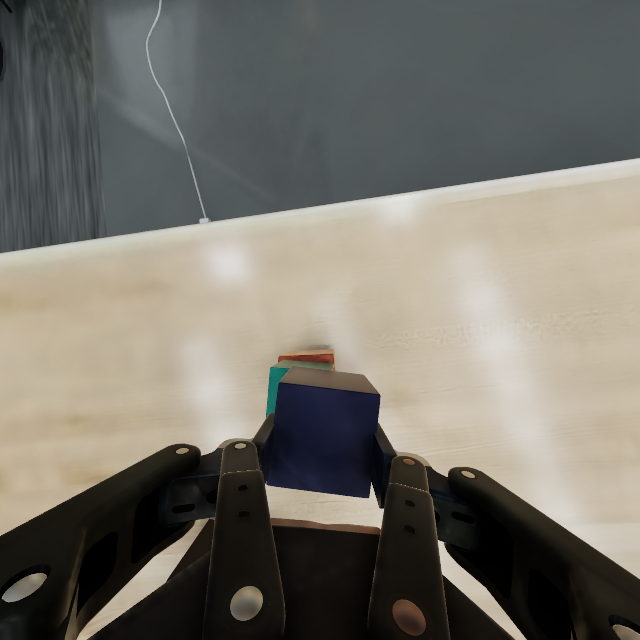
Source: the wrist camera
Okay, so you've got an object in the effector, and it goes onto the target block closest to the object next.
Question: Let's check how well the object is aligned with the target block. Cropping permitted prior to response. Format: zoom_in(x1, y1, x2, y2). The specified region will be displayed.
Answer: zoom_in(260, 230, 480, 450)
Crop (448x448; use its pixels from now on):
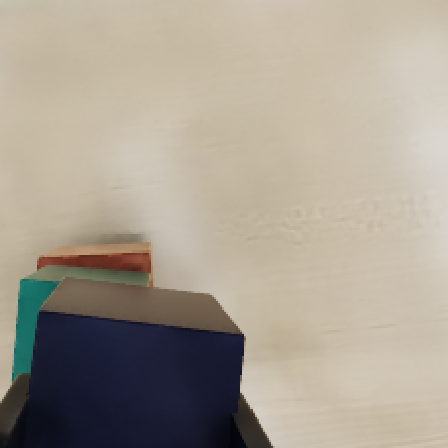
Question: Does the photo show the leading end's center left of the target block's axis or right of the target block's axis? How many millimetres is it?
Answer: right, 17 mm
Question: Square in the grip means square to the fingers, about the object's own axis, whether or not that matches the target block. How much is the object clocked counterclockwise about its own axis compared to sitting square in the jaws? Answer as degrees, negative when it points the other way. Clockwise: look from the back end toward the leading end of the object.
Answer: -2
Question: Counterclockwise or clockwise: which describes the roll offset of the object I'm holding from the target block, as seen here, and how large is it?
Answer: Clockwise, 3°.
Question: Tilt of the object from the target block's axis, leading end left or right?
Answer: left
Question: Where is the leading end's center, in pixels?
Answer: (129, 359)
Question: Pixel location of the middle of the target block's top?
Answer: (80, 349)
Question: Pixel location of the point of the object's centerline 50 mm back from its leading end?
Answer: (130, 427)
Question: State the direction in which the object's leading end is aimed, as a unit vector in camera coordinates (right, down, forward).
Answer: [0.01, 0.03, 1.00]
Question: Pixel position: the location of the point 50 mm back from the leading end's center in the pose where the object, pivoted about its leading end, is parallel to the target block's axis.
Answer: (118, 423)
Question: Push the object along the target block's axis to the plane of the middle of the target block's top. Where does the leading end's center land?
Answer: (130, 356)
